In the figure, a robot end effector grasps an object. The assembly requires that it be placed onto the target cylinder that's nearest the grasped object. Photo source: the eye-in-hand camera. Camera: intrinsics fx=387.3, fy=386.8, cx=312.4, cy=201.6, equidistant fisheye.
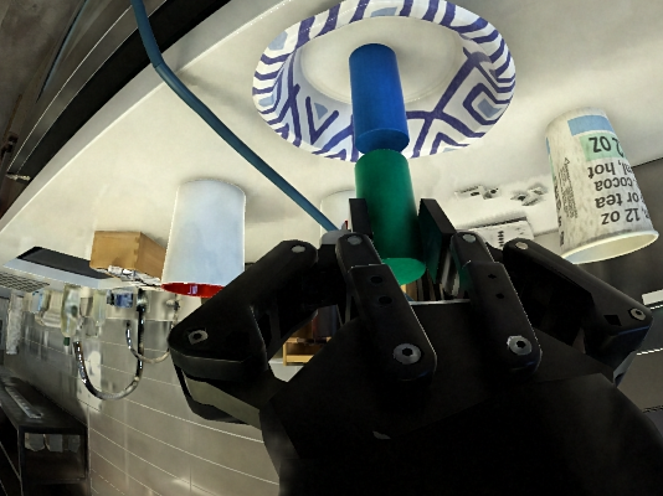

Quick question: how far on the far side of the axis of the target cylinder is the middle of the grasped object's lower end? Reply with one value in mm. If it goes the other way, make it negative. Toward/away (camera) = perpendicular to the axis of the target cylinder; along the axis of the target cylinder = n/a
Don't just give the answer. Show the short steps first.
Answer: Leading end at (381, 167), target cylinder at (382, 144)
Gap along the axis ≈ 12.5 mm
Pushed straight on, it lands at (379, 146)
Its miss has a component of 1.7 px away from the camera
Scale that way ≈ 0.94 px/mm
Offset = 1.7 / 0.94 = 1.8 mm
=> 1.8

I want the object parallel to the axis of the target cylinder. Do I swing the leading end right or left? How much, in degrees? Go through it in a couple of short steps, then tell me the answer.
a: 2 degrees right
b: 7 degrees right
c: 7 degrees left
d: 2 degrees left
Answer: Leading end at (381, 167)
50 mm back along its center line: (391, 252)
If it were straight, that would be at (387, 262)
The difference has a component of 3.9 px right
At about 2.19 px/mm, that's 3.9 / 2.19 = 1.8 mm
Its tail end leans asin(1.8 / 50) = 2° that way, so its leading end points left
=> a

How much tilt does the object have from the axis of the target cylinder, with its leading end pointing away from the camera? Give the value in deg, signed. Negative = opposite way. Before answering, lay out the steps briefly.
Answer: If it were straight, the object would be seen about 64° from end-on
It's seen about 48° from end-on
Its tail end leans 64 - 48 = 16° toward the camera, so its leading end points away from the camera
=> 16

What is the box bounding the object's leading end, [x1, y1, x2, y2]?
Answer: [354, 147, 408, 184]

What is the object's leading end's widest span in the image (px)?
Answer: 54 px

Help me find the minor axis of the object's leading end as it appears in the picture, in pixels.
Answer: 36 px

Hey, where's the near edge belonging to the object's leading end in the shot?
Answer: (379, 148)

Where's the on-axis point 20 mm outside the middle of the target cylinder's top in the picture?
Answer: (385, 178)

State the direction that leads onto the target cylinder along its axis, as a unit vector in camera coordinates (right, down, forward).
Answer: [0.00, -0.93, 0.37]

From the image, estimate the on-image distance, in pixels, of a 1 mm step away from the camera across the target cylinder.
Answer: 0.9

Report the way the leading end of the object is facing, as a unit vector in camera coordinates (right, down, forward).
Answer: [0.02, -0.80, 0.60]
